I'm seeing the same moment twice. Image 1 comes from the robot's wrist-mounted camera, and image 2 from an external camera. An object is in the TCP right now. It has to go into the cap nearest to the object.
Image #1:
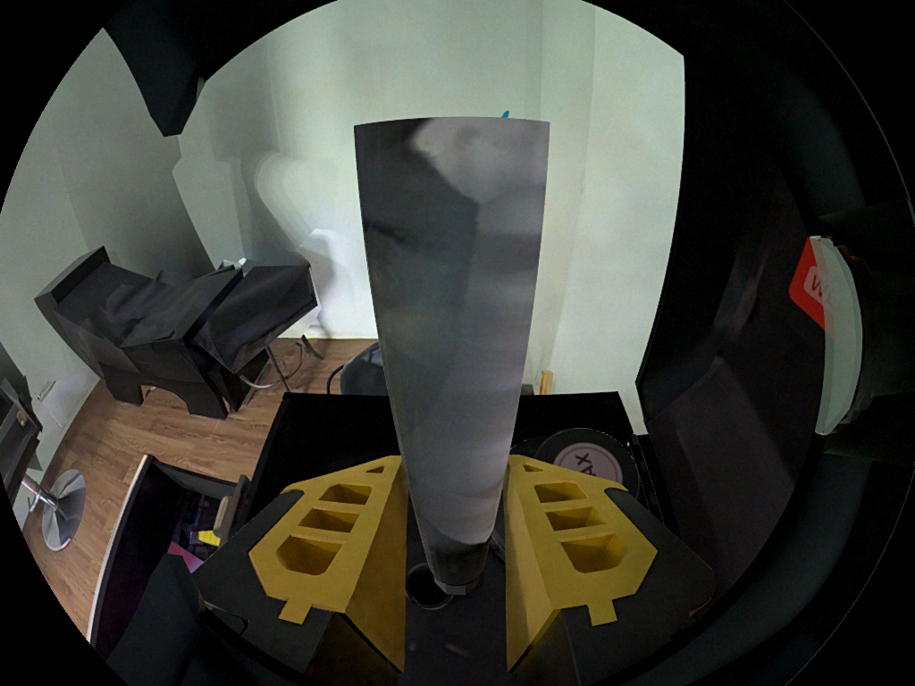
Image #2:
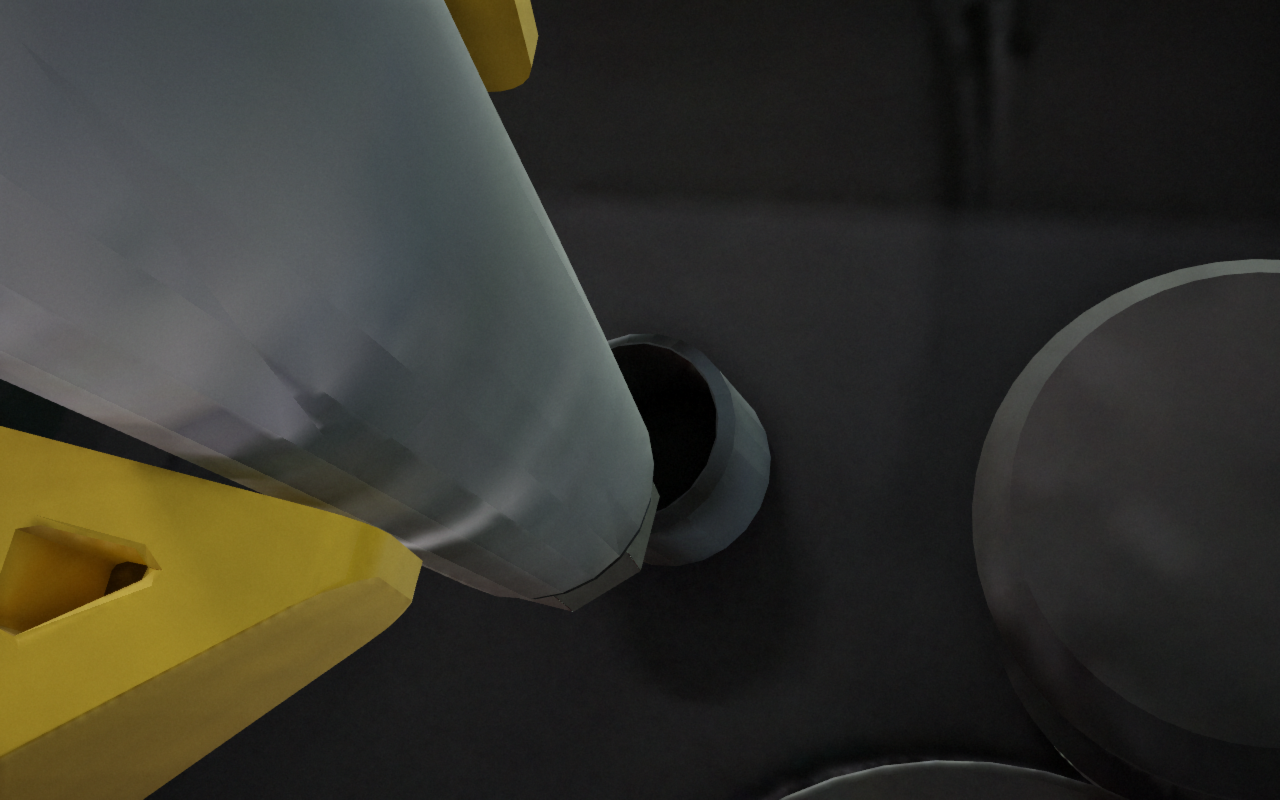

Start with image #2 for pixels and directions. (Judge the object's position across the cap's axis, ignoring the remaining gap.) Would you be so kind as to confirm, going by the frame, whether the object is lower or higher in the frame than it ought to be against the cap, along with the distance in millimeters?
Lower, 15 mm
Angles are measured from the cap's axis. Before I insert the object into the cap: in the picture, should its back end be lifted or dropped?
Lifted
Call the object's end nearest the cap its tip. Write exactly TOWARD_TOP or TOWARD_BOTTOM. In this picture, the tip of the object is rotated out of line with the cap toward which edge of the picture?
TOWARD_TOP
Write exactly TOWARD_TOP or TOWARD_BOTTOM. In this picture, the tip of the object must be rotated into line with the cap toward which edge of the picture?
TOWARD_BOTTOM
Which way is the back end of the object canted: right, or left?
It's canted right.
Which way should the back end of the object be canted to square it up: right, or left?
It should be canted left.
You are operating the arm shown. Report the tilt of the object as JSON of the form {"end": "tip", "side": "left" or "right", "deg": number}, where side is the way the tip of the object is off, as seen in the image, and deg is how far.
{"end": "tip", "side": "left", "deg": 13.4}
